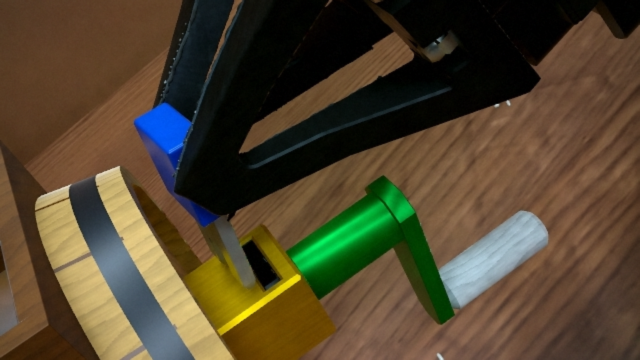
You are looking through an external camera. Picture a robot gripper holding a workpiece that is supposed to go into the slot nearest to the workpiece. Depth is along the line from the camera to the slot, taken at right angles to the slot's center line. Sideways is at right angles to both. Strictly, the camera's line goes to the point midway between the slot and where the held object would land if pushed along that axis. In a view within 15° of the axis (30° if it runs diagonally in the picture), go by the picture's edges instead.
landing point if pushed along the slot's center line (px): [238, 275]
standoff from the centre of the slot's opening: 1.5 mm
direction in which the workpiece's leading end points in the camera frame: [0.25, 0.75, 0.61]
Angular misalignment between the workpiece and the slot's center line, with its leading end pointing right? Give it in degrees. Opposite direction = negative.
-7.5
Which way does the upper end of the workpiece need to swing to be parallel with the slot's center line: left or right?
left
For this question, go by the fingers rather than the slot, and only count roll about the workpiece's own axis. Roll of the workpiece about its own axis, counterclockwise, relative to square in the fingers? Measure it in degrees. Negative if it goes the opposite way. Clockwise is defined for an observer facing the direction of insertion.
10.2
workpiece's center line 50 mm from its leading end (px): [167, 128]
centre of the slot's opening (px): [257, 262]
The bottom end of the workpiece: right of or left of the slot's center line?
left
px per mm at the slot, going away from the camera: 2.4
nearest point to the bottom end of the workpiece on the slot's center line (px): [255, 259]
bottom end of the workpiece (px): [236, 271]
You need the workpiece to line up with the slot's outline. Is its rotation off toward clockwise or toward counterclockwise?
It's off toward counterclockwise.
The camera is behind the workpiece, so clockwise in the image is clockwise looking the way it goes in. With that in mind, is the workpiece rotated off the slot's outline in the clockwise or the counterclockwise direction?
It's rotated off in the counterclockwise direction.
